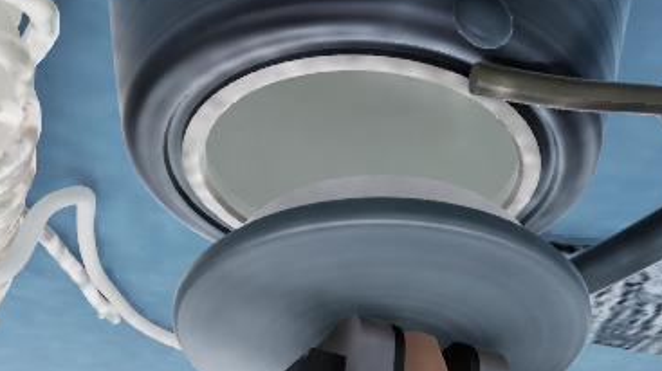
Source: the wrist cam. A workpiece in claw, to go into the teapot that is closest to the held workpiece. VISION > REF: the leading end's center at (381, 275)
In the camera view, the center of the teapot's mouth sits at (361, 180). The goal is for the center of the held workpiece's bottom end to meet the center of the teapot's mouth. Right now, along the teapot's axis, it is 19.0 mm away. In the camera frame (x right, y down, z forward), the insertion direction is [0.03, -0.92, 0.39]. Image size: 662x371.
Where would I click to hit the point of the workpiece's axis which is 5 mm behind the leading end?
(381, 302)
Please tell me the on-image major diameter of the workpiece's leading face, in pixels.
310 px
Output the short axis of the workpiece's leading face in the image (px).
176 px
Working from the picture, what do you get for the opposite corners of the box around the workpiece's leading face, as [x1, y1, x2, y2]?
[226, 173, 537, 349]
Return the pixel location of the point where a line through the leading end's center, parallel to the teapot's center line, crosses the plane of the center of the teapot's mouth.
(384, 173)
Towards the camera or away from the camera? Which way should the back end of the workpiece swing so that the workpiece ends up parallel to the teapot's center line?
Away
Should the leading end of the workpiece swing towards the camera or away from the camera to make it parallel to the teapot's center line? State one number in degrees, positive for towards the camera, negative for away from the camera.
7
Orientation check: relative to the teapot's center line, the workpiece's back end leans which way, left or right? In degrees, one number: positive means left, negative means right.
-1
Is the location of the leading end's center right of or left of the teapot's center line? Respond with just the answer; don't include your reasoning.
Right
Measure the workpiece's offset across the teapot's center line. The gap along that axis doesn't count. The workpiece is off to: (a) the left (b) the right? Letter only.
b
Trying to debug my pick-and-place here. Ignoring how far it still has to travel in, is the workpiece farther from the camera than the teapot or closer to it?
Closer
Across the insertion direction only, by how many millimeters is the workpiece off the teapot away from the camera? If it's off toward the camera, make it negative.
-2.2 mm
